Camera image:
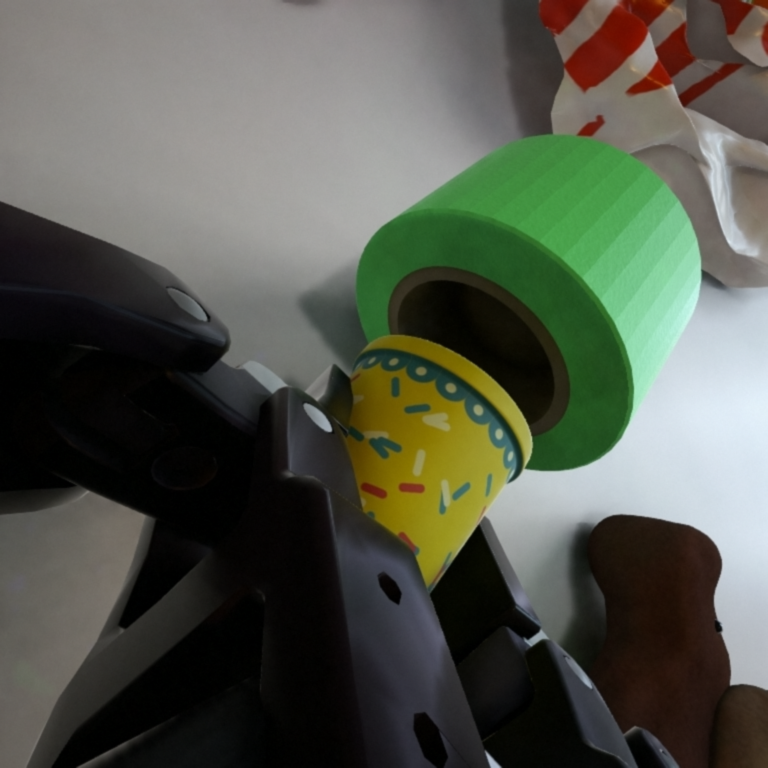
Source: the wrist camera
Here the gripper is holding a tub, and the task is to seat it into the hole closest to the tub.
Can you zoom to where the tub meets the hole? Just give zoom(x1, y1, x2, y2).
zoom(180, 180, 610, 610)
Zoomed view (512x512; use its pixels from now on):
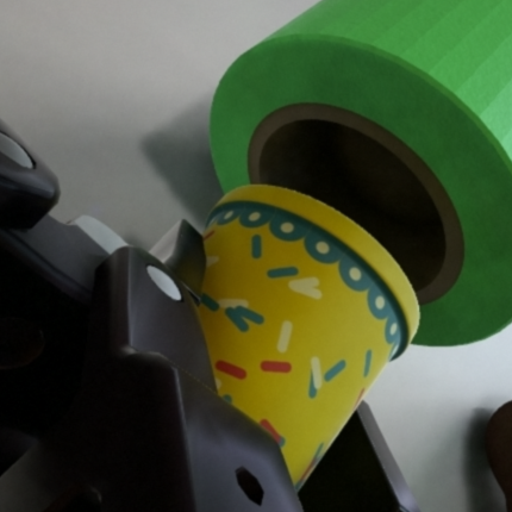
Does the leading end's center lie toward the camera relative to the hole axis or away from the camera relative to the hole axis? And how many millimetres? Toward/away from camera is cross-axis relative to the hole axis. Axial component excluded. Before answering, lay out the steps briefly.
Leading end at (310, 271), hole at (342, 214)
Gap along the axis ≈ 18.4 mm
Pushed straight in, it lands at (357, 219)
Its miss has a component of 6.3 px toward the camera
Scale that way ≈ 2.8 px/mm
Offset = 6.3 / 2.8 = 2.2 mm
So: Toward, 2.2 mm
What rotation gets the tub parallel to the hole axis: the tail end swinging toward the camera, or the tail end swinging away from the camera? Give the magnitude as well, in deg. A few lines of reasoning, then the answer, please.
Leading end at (310, 271)
30 mm back along its center line: (225, 389)
If it were straight, that would be at (213, 377)
The difference has a component of 1.2 px away from the camera
At about 1.57 px/mm, that's 1.2 / 1.57 = 0.8 mm
Its tail end leans asin(0.8 / 30) = 2° that way, so its leading end points toward the camera
So: Toward, 2°
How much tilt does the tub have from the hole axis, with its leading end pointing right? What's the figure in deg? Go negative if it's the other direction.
-6
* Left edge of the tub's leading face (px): (220, 202)
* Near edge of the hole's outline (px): (396, 153)
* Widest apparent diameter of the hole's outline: 218 px
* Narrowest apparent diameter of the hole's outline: 135 px
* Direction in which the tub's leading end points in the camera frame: [0.57, -0.68, 0.46]
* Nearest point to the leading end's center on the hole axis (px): (294, 265)
